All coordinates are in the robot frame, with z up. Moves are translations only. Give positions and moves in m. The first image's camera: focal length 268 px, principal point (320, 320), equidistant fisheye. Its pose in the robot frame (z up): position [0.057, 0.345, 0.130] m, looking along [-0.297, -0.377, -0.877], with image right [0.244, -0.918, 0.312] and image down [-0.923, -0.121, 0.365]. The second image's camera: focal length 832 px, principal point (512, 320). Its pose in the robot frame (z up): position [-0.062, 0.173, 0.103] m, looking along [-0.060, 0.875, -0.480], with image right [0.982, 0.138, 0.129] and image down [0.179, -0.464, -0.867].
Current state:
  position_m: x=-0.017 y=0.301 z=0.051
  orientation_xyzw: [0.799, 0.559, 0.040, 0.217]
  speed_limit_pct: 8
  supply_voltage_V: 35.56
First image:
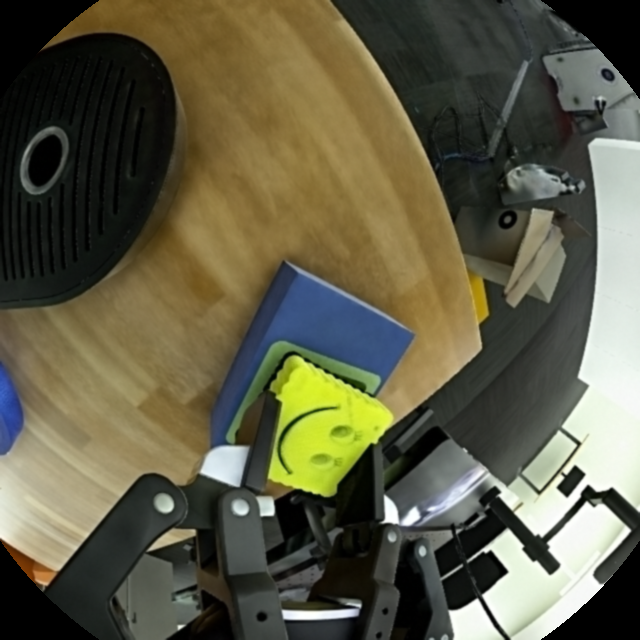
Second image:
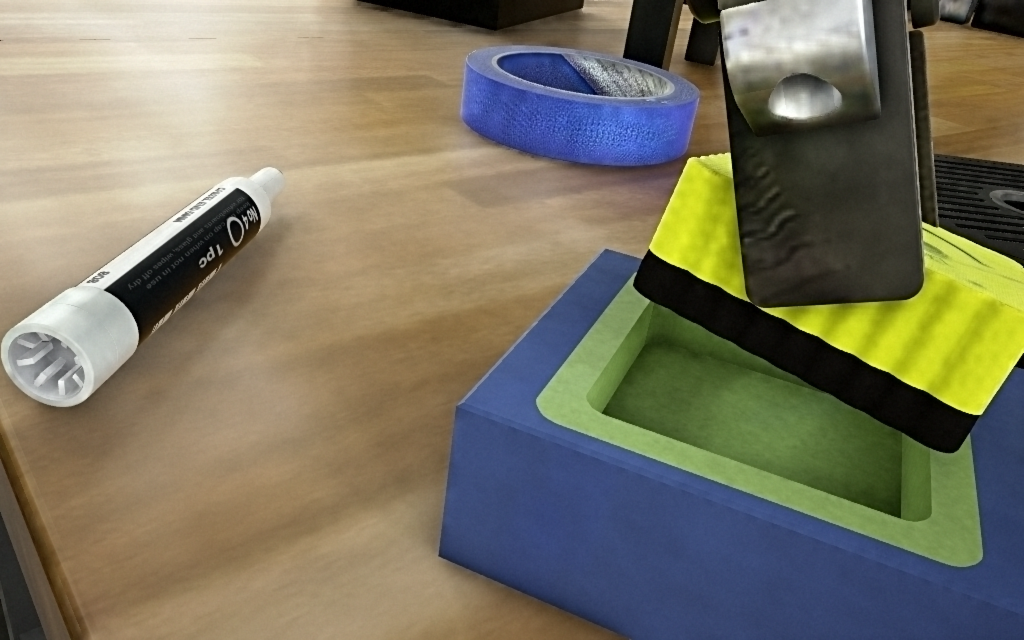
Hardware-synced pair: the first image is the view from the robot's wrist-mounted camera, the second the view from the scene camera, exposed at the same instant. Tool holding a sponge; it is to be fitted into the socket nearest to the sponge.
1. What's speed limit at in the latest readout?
8%
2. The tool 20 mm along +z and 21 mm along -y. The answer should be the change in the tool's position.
x=0.000 y=-0.021 z=0.020
